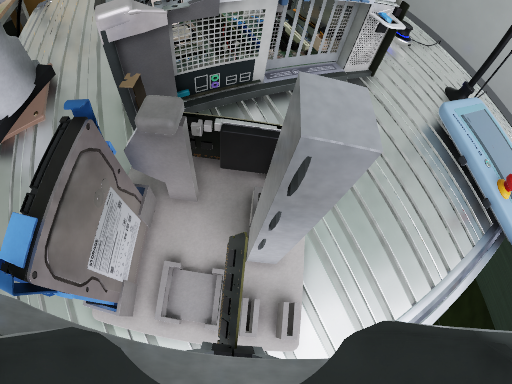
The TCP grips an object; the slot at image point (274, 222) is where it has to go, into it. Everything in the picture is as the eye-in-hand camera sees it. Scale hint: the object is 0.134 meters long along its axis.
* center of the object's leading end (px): x=237, y=234
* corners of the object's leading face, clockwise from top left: x=229, y=236, x=245, y=231, x=247, y=231, x=231, y=236
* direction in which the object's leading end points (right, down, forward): [0.10, -0.95, 0.30]
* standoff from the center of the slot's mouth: 11.3 mm
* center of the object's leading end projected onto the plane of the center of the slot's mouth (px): x=239, y=215
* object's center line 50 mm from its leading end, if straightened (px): x=226, y=327

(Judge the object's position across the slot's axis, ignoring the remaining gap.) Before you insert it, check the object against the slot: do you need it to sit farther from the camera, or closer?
Farther

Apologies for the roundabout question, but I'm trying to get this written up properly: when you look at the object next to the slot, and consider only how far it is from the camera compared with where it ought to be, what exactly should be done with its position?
Move it farther from the camera

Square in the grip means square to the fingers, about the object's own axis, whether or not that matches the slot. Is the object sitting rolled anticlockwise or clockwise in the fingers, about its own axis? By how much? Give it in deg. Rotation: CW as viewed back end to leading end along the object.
clockwise, 16.2 degrees

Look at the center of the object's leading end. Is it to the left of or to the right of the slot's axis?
left

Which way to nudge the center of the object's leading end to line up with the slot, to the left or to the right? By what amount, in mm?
right, 19.8 mm

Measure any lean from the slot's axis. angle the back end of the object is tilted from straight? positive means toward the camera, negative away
-9.3°

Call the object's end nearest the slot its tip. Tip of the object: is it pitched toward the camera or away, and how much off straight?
Toward, 9.3°
